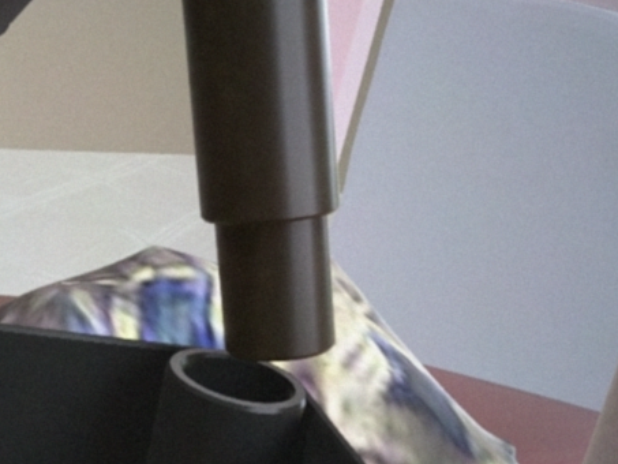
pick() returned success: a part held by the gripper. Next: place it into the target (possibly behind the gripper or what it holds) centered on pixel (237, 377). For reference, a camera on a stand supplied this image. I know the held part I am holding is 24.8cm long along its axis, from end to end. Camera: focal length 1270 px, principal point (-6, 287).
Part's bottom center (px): (280, 349)
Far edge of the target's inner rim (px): (243, 358)
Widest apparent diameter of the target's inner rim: 113 px
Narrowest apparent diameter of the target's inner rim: 40 px
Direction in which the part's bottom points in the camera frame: [0.12, 0.98, 0.18]
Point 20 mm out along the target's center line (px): (277, 227)
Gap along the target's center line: 4.7 mm
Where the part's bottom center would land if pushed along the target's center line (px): (271, 382)
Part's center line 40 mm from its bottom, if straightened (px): (368, 30)

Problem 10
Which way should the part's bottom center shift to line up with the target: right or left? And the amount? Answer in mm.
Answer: Left, 4.2 mm

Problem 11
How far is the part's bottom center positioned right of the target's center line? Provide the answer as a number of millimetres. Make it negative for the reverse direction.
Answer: 4.2

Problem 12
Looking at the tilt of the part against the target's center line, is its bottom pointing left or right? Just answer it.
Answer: Right

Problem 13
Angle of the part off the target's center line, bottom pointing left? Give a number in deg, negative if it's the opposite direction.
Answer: -19

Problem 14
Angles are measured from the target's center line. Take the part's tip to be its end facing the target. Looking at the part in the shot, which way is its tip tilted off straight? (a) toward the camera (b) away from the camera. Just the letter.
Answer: a
